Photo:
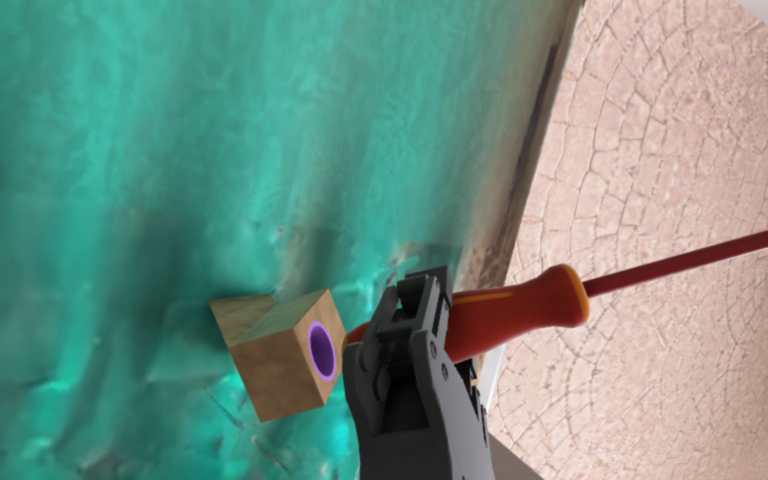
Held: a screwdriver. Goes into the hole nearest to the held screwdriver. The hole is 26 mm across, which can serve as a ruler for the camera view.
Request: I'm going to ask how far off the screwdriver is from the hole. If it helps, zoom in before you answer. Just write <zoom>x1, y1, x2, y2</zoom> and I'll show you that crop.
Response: <zoom>150, 50, 580, 480</zoom>
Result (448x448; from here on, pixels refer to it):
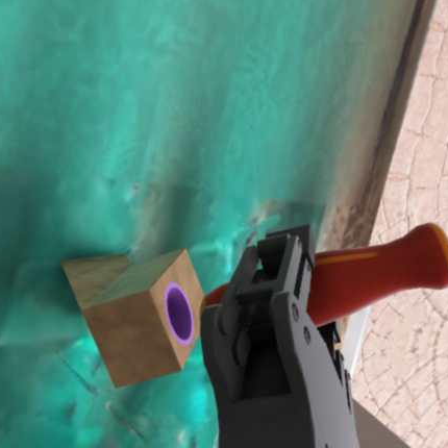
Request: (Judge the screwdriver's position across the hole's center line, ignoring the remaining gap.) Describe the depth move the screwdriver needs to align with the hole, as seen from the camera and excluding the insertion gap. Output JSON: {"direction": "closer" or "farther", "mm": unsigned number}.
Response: {"direction": "farther", "mm": 31.3}
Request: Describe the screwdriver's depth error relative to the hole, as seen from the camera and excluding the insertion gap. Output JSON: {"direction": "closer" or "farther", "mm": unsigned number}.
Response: {"direction": "closer", "mm": 31.3}
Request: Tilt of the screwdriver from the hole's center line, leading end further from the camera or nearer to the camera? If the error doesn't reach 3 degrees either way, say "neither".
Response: neither
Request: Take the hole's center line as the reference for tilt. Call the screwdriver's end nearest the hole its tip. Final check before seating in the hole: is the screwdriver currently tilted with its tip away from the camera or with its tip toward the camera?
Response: It is tilted with its tip 2° toward the camera.
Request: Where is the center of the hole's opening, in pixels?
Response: (179, 313)
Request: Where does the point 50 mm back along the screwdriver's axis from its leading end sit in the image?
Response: (320, 287)
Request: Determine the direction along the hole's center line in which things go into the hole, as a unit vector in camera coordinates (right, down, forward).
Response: [-0.93, 0.31, 0.20]
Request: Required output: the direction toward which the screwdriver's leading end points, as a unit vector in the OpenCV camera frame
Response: [-0.93, 0.31, 0.18]
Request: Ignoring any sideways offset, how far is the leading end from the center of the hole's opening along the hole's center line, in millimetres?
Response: 22.8 mm
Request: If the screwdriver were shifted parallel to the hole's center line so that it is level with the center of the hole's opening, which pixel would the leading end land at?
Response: (154, 334)
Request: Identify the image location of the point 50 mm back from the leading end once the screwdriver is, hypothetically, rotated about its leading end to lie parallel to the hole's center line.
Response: (319, 287)
